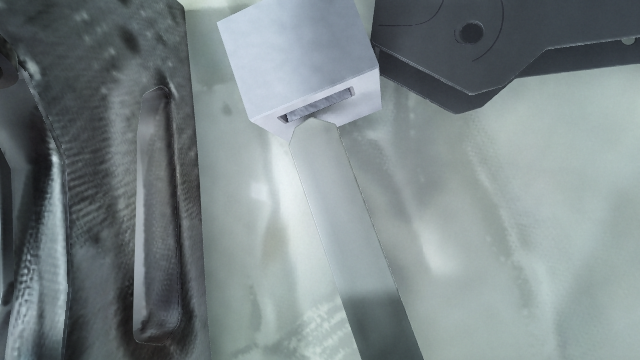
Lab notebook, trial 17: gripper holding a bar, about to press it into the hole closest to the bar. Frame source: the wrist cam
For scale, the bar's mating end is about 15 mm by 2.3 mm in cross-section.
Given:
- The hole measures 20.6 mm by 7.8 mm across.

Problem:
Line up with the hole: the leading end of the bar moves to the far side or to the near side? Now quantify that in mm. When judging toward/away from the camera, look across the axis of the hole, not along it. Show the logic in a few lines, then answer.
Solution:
Leading end at (305, 120), hole at (316, 106)
Gap along the axis ≈ 1.7 mm
Pushed straight in, it lands at (304, 115)
Its miss has a component of 4.0 px to the far side
Scale that way ≈ 1.11 px/mm
Offset = 4.0 / 1.11 = 3.6 mm
Answer: Near side, 3.6 mm
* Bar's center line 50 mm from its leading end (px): (365, 290)
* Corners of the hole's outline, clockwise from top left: (278, 116), (349, 87), (352, 95), (287, 122)
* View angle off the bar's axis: 72 deg
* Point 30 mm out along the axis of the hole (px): (353, 208)
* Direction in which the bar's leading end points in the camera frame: [-0.32, -0.93, 0.15]
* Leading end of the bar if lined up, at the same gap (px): (318, 111)
